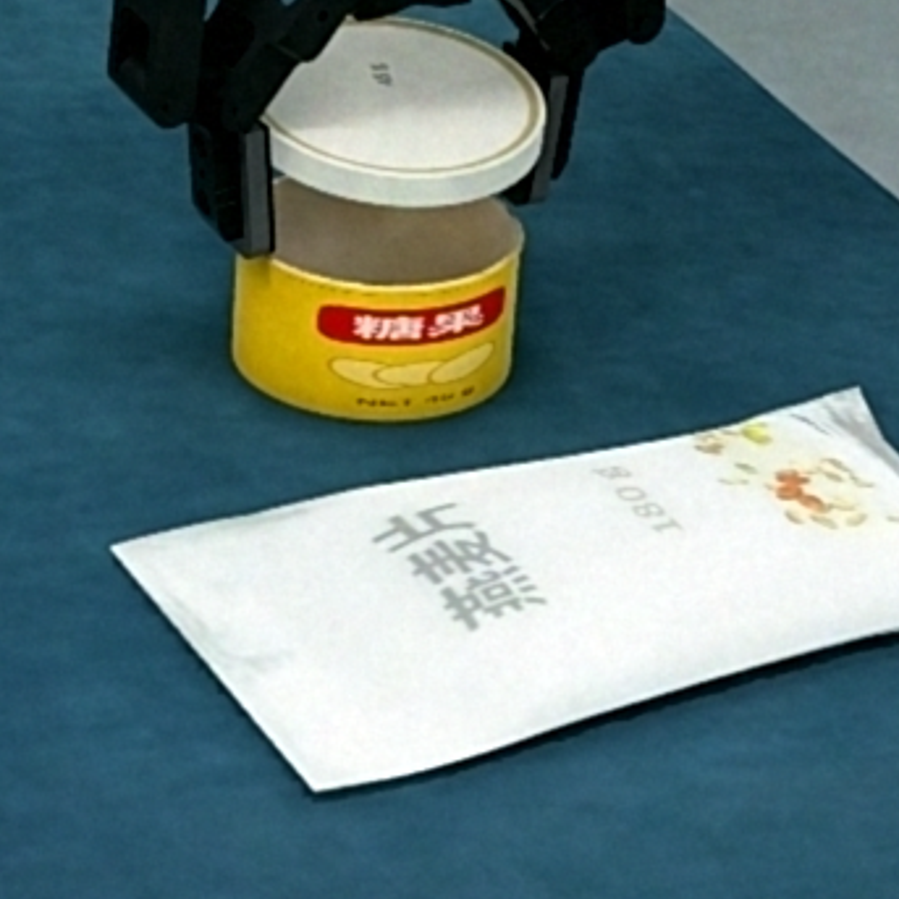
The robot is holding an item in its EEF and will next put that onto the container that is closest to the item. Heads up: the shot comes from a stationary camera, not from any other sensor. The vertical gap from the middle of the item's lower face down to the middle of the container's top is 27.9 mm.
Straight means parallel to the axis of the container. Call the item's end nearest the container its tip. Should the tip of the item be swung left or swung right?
It should be swung right.
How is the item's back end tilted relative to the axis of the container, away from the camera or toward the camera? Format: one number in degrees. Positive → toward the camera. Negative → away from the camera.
+7
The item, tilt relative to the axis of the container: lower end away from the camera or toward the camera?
Away
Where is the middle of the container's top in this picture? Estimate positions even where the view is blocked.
(379,224)
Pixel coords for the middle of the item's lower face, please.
(389,124)
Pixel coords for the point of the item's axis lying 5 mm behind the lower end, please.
(391,107)
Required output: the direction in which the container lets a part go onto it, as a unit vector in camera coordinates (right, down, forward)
[-0.09, 0.88, 0.46]
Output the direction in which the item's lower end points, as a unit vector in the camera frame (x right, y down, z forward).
[-0.14, 0.82, 0.56]
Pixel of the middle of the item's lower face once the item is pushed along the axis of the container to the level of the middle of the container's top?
(383,226)
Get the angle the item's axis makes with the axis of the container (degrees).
7°
